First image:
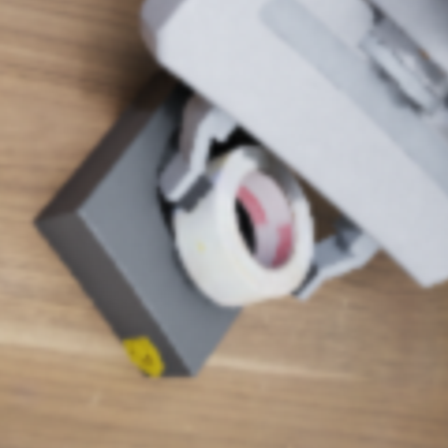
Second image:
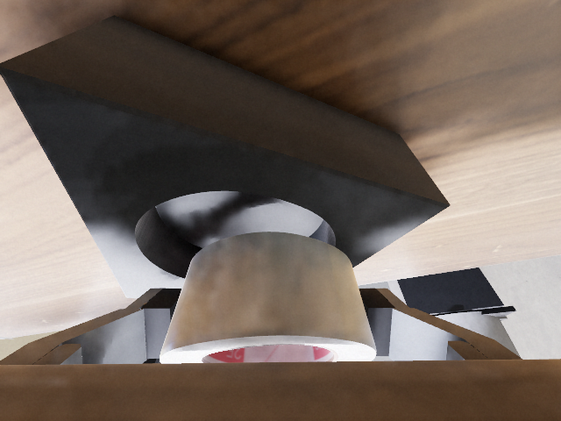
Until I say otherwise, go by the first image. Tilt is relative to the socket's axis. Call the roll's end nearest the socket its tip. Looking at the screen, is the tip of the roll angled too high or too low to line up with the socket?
Too low
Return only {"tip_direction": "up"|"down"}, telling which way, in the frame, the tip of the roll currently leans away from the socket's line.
{"tip_direction": "down"}
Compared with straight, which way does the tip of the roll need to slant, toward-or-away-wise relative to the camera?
Away from the camera
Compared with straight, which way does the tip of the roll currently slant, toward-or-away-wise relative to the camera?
Toward the camera
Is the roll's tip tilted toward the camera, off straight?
Yes.
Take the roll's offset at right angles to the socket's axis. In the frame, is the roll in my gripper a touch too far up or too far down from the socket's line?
down
